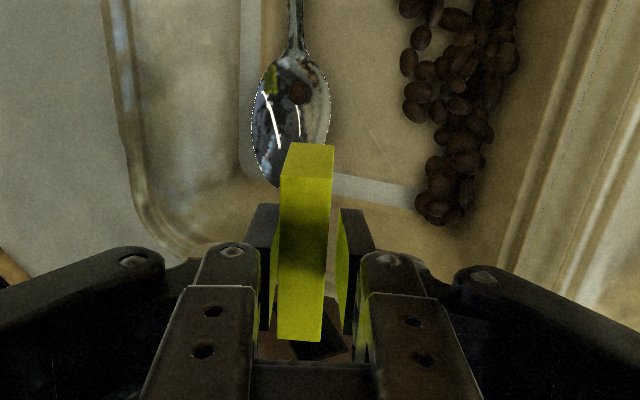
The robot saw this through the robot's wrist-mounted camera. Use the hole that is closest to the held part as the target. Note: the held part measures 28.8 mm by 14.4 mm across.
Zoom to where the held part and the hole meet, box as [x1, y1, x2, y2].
[80, 10, 470, 400]
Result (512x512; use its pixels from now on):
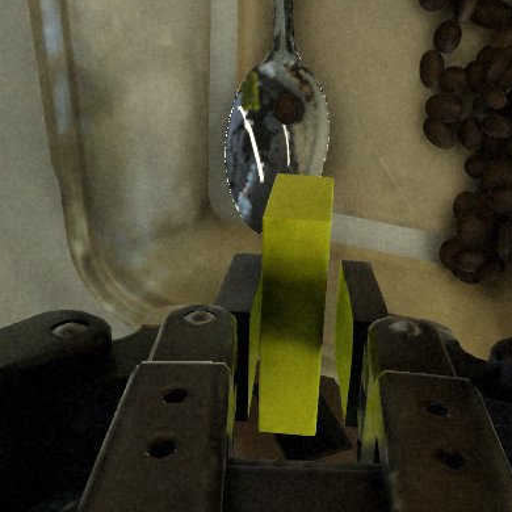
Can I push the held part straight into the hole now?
No. Twist the held part 26° counterclockwise, as seen from its rear end. Move the held part 3 mm right and 15 mm away from the camera. Then push it straight in.
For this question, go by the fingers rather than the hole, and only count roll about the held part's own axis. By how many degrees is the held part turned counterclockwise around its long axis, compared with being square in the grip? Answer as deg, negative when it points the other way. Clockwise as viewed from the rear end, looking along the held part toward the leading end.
-3
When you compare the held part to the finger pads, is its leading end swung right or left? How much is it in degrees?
0°
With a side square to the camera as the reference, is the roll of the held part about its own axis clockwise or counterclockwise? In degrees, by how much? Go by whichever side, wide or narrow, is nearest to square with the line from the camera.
Clockwise, 3°
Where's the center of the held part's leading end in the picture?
[291, 396]
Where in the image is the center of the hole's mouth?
[299, 414]
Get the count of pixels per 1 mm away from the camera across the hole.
2.3
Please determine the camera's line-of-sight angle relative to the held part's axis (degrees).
50°
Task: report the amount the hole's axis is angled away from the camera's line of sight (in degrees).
47°
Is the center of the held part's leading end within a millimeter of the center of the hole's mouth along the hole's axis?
No
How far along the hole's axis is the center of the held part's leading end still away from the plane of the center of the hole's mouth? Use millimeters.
20 mm
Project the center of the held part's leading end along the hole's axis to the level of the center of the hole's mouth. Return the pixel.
[288, 450]
